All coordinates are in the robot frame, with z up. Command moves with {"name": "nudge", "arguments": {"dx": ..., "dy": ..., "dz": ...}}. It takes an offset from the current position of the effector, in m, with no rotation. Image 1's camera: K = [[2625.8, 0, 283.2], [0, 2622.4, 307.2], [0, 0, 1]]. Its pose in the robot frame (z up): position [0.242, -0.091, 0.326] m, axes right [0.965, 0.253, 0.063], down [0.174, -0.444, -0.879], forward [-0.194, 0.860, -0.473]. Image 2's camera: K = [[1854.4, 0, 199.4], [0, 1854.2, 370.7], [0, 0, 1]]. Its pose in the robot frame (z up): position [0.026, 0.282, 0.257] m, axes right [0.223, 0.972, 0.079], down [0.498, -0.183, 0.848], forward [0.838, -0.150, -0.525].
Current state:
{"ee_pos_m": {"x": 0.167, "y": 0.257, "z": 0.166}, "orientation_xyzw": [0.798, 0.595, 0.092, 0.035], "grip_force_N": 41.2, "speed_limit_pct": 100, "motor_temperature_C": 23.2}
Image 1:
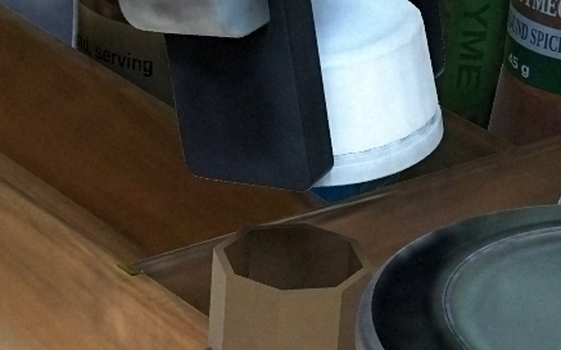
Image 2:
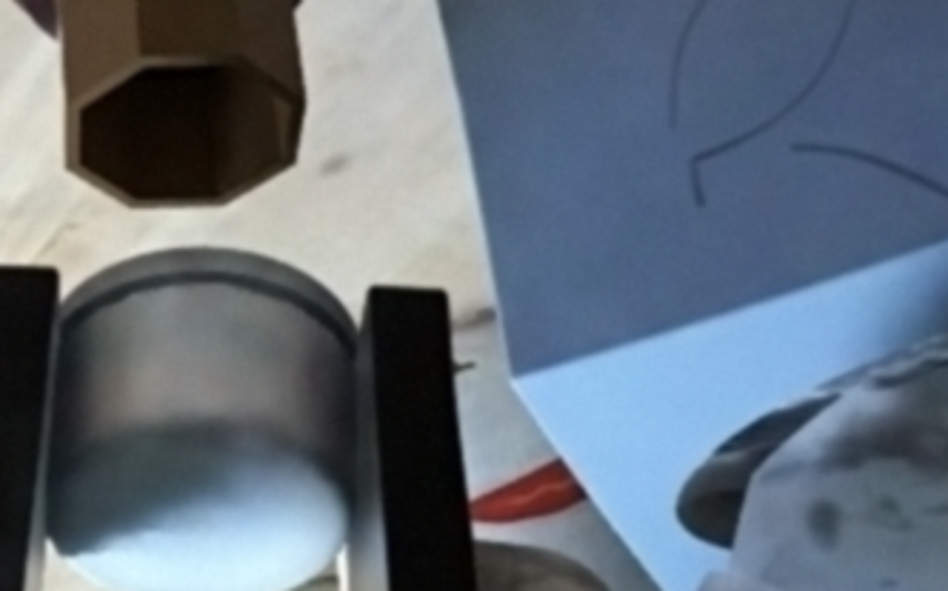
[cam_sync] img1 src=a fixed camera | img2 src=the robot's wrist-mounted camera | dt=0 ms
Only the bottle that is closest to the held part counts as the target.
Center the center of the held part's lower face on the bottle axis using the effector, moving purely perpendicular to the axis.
{"name": "nudge", "arguments": {"dx": -0.007, "dy": 0.001, "dz": 0.000}}

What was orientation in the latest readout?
[0.798, 0.595, 0.092, 0.035]
